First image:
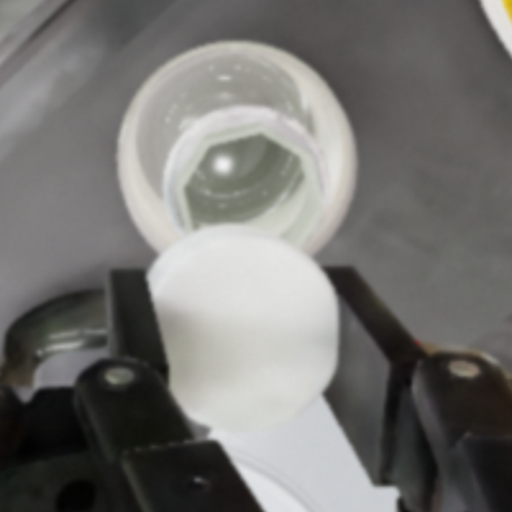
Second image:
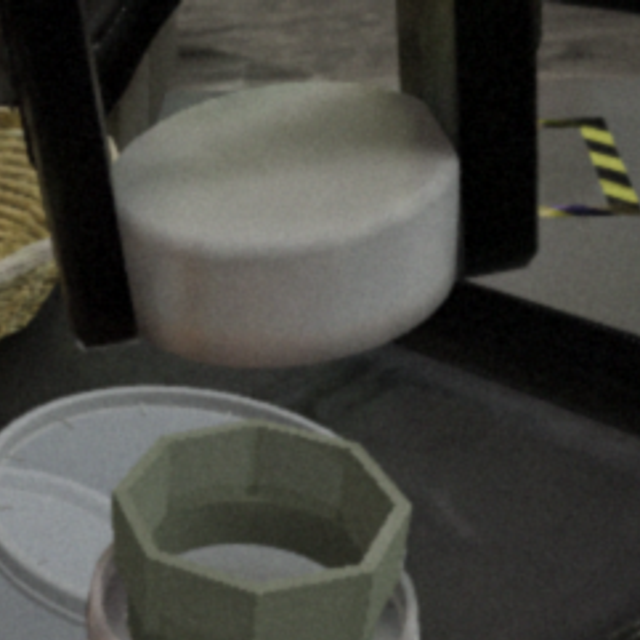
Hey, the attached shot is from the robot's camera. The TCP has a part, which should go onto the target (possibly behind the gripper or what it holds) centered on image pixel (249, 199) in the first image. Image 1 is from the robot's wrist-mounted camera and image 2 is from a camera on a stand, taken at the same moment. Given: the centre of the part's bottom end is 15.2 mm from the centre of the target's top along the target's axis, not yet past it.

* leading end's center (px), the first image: (229, 317)
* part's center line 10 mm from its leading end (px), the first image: (239, 328)
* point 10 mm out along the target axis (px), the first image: (253, 208)
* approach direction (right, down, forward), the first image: [0.11, -0.16, 0.98]
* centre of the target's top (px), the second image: (257, 496)
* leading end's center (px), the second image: (279, 272)
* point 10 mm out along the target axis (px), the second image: (263, 415)
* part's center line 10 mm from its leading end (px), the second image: (275, 189)
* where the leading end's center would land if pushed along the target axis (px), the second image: (270, 392)
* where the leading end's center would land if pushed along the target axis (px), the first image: (226, 295)
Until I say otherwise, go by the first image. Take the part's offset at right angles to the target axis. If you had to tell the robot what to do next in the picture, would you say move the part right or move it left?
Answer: I'd say move it right.
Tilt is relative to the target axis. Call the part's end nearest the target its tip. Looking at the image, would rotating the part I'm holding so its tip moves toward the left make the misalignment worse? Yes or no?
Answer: Yes
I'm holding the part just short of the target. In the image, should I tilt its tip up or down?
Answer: Up
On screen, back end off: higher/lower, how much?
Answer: Higher, 5°
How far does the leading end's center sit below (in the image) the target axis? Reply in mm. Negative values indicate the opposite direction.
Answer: 19.4
